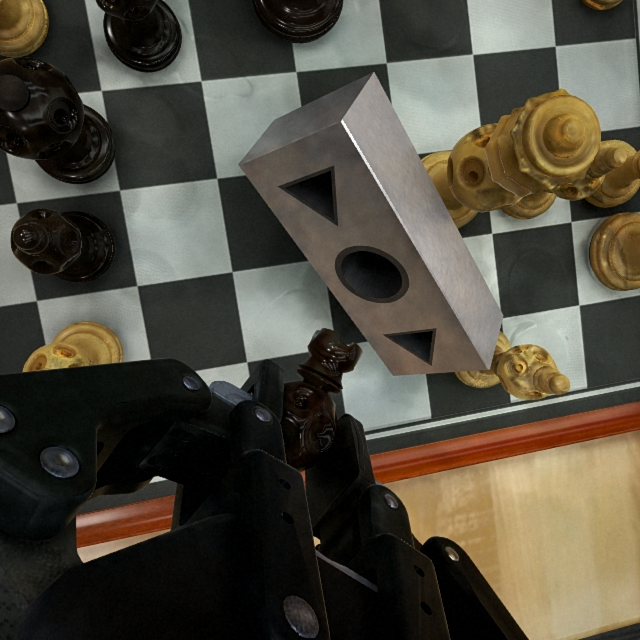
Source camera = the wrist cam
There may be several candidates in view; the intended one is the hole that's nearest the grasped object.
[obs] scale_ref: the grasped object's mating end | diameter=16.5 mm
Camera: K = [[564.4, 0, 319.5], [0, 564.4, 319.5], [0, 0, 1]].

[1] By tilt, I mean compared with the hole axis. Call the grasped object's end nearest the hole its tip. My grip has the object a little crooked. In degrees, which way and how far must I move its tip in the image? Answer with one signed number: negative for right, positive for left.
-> 2°
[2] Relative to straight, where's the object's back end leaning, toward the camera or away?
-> It's leaning away from the camera.
